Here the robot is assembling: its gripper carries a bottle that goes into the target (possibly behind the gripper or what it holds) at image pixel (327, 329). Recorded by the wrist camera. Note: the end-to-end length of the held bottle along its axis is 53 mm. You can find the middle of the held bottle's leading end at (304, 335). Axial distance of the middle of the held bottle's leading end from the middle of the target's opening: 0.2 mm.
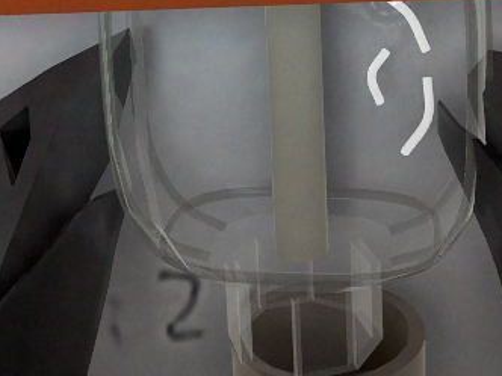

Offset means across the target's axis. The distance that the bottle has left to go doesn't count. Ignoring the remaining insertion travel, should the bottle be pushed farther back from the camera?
Yes.
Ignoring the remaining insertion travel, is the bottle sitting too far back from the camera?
No.
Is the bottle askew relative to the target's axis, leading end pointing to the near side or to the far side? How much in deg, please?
near side, 1°
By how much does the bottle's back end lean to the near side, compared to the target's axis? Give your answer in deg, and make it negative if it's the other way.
-1
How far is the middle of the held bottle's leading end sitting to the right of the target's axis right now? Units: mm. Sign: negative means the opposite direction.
-2.9
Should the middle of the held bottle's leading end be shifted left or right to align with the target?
right
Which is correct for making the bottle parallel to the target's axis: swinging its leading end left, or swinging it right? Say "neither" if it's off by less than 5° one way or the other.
neither
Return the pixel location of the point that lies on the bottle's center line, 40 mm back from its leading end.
(292, 33)
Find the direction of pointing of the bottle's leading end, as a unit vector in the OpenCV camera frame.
[0.04, 0.99, 0.16]
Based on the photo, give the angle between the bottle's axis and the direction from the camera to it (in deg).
59°
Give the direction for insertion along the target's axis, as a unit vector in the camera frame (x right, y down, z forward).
[0.05, 0.98, 0.17]
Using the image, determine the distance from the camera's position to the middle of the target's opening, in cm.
13.9 cm
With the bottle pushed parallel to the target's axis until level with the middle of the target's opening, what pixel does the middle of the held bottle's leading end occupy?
(304, 336)
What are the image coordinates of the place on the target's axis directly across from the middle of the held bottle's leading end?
(326, 328)
